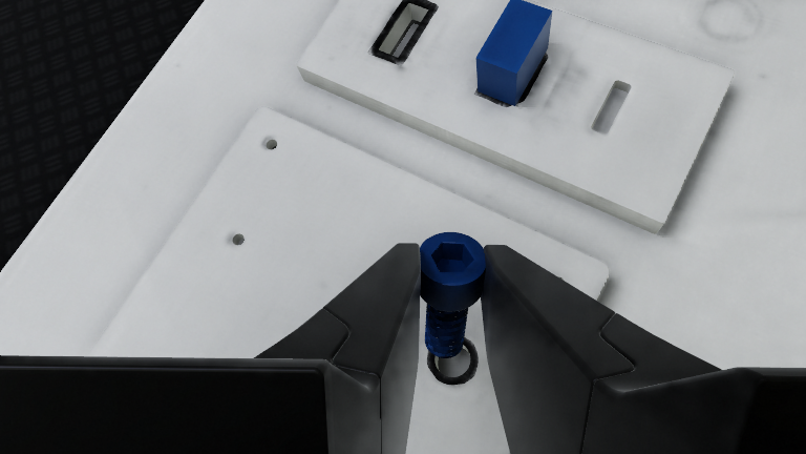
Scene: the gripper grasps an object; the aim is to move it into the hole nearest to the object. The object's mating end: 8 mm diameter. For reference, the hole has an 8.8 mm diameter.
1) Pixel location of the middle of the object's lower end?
(443, 342)

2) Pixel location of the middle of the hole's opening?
(452, 358)

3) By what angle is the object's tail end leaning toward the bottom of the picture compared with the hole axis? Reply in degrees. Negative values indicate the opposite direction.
-23

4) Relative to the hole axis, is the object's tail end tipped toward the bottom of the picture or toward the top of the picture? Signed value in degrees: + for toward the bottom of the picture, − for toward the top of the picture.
-23

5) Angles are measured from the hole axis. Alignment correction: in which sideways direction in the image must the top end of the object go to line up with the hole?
Left

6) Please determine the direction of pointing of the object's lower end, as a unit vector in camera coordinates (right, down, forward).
[0.00, 0.68, 0.73]

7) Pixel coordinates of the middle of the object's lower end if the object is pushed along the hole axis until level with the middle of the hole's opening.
(451, 357)

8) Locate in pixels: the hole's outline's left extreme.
(434, 359)

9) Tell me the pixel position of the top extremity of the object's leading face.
(442, 326)

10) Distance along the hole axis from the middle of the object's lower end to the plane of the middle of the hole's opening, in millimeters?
Can't tell exactly from nearly end-on: roughly 12 to 28 mm. A side view would help.
